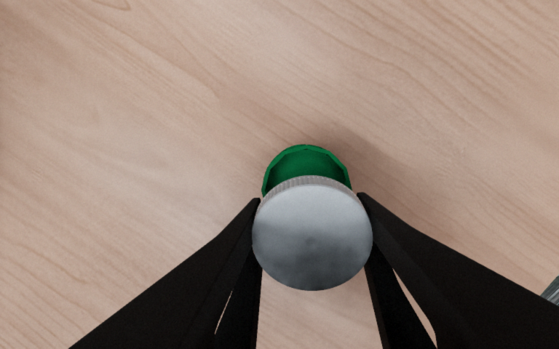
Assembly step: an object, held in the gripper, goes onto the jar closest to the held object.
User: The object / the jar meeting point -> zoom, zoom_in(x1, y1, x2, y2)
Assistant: zoom_in(190, 109, 430, 349)
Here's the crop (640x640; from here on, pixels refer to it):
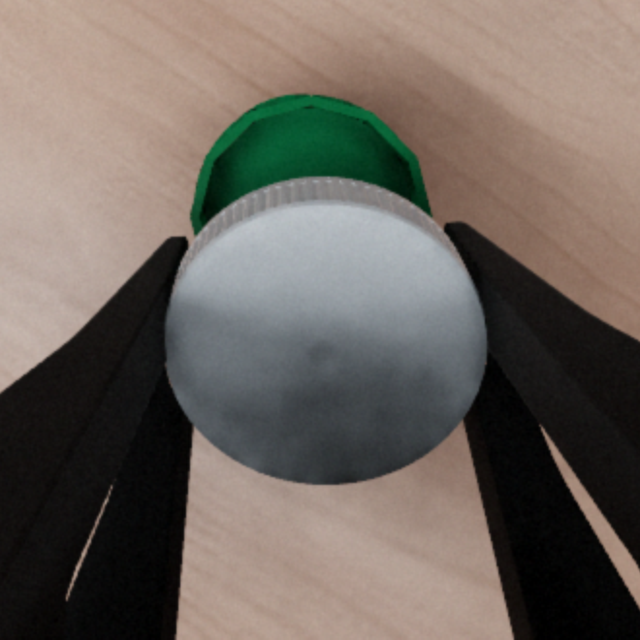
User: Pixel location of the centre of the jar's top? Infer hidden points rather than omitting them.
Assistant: (309, 218)
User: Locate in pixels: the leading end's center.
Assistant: (319, 318)
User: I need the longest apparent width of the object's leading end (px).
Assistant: 300
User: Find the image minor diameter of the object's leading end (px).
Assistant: 264
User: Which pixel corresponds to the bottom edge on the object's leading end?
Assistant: (316, 442)
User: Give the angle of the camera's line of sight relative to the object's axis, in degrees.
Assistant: 29.7
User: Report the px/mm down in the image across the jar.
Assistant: 6.8
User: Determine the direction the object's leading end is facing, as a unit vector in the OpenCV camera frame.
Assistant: [0.06, -0.31, 0.95]
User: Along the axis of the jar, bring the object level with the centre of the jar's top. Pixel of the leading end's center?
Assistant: (316, 303)
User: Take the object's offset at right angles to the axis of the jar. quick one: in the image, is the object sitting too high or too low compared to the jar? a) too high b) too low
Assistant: b
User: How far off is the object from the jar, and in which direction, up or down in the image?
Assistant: 12.8 mm down
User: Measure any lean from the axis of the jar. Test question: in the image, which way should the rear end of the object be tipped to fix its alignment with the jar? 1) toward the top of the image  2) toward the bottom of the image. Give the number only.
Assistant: 1
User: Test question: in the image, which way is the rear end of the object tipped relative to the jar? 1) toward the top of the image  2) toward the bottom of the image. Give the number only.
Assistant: 2
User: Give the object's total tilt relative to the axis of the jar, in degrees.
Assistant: 13.0
